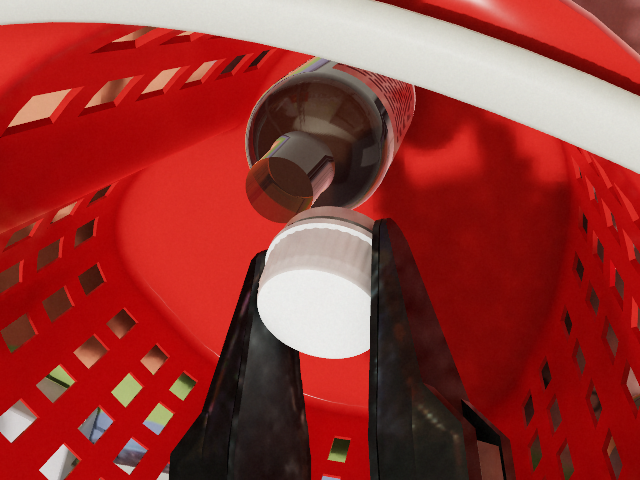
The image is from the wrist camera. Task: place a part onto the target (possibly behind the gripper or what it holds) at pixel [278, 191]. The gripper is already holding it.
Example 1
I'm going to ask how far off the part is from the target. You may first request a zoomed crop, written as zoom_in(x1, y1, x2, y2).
zoom_in(160, 40, 490, 370)
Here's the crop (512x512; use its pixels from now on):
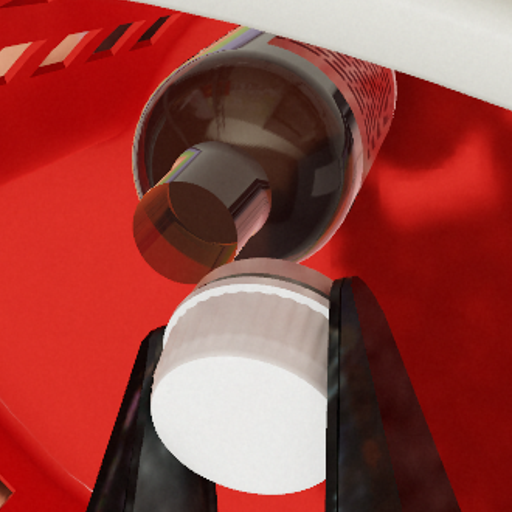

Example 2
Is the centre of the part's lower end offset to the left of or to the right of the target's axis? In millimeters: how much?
16.4 mm right

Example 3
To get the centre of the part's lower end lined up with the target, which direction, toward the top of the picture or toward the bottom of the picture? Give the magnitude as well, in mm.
3.3 mm up

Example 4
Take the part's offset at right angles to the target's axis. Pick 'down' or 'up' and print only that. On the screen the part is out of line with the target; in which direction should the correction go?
up

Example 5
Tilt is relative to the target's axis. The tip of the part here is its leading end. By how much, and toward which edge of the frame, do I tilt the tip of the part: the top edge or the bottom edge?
14° toward the bottom edge

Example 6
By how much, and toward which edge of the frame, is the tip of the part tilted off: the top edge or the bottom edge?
14° toward the top edge
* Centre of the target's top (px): [184, 234]
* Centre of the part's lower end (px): [276, 331]
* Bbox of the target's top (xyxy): [131, 181, 238, 284]
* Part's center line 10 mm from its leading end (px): [257, 393]
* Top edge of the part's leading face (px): [273, 255]
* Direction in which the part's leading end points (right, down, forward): [0.23, -0.64, 0.73]
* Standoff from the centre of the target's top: 16.7 mm
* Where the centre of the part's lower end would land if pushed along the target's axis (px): [307, 271]
